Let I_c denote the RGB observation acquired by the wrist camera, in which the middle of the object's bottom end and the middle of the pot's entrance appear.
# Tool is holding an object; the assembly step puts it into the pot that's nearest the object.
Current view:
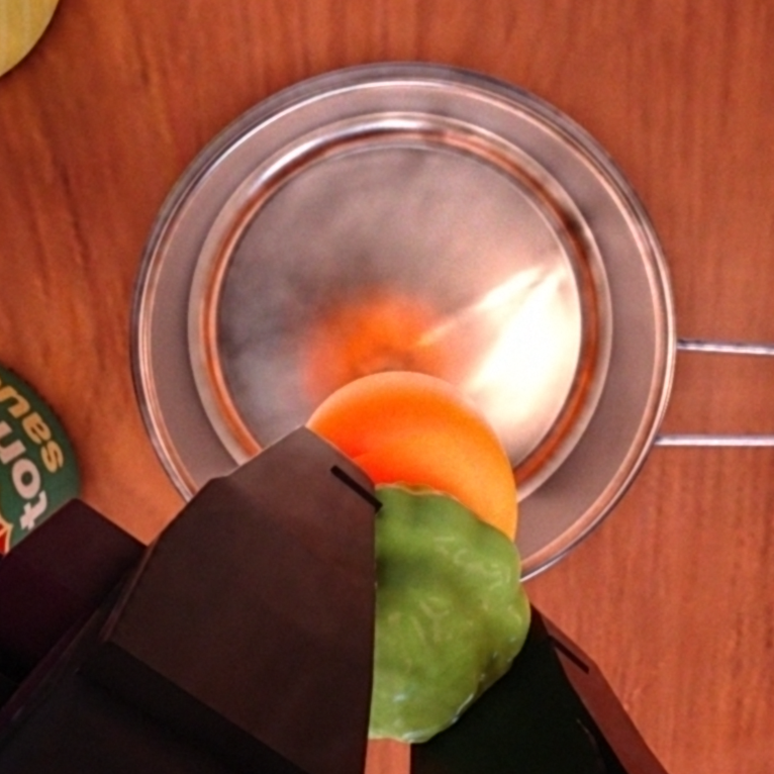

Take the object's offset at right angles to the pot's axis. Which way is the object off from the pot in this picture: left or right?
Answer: left
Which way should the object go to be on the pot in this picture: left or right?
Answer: right
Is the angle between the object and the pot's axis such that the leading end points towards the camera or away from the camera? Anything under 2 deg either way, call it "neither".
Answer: neither
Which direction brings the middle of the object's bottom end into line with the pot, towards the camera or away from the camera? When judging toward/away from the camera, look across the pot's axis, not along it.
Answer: towards
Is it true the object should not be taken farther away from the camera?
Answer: Yes
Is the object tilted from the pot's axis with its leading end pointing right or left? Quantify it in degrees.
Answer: 1 deg right
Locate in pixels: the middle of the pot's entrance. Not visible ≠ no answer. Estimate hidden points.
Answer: (405, 375)
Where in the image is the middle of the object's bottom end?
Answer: (398, 472)
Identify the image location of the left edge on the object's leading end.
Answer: (295, 481)
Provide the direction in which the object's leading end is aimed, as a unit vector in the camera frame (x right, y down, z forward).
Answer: [0.00, -0.31, 0.95]
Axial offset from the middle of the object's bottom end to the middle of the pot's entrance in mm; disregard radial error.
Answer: Unclear from nearly end-on: roughly 0 to 5 mm. A side view would help.
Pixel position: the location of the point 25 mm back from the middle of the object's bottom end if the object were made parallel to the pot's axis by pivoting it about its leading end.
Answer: (403, 541)
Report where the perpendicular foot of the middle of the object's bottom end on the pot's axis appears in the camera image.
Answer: (406, 380)
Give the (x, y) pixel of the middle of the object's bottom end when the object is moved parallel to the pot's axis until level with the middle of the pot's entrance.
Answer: (398, 465)
